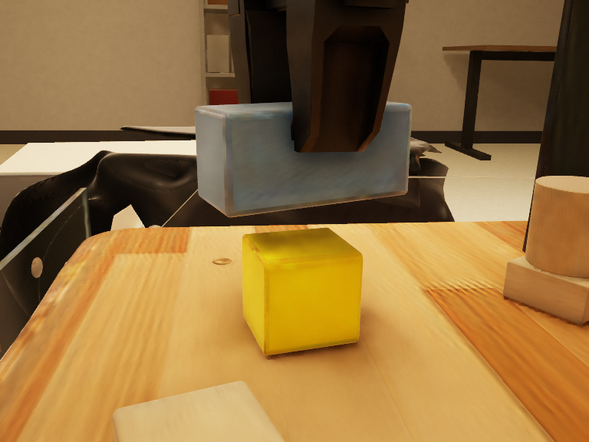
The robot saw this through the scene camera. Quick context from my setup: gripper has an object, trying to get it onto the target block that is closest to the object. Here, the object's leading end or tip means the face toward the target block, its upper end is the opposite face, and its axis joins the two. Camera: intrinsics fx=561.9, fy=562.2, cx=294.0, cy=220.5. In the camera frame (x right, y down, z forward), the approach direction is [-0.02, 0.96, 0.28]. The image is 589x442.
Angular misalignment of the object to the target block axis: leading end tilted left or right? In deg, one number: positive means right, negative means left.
1

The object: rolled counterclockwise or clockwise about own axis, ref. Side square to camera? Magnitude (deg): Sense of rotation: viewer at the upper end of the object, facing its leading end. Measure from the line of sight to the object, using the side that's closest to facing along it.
counterclockwise, 27°

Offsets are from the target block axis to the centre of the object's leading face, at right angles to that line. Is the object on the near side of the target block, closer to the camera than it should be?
No

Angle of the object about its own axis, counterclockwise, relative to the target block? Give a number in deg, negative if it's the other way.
8

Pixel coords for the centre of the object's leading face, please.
[303, 196]

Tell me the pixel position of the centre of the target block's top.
[299, 242]

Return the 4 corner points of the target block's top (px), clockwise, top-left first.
[240, 232], [329, 225], [365, 253], [263, 263]

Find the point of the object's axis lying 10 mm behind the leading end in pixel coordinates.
[303, 164]

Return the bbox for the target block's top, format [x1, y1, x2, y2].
[240, 225, 365, 263]

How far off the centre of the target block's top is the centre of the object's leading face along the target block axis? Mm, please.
13 mm

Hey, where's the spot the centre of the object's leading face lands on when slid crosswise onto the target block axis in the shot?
[300, 202]

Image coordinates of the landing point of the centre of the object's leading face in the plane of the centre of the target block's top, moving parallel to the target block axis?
[302, 234]
